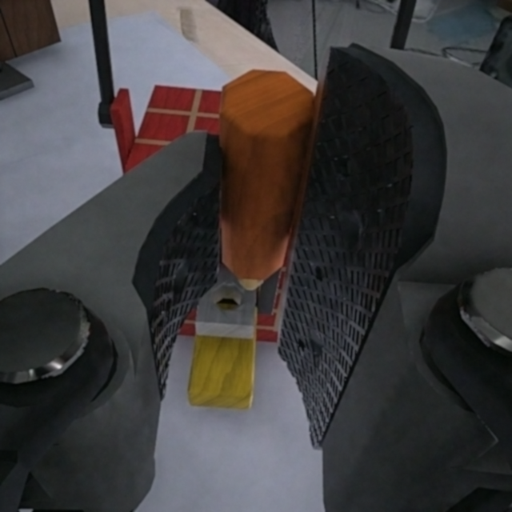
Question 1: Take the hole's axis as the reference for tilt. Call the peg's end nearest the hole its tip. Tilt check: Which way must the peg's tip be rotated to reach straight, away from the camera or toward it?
The tip must be rotated 10° toward the camera.
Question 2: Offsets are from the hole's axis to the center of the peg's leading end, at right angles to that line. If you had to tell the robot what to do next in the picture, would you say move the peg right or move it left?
I'd say move it left.
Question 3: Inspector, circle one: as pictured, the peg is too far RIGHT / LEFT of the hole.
Right
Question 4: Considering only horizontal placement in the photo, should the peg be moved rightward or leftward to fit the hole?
It should be moved leftward.
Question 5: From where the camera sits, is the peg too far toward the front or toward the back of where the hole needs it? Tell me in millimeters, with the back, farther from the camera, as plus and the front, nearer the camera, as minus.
-5.6 mm
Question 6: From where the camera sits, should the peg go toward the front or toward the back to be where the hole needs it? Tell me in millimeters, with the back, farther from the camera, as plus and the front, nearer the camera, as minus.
+5.6 mm
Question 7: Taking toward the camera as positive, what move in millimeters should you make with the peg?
-5.6 mm
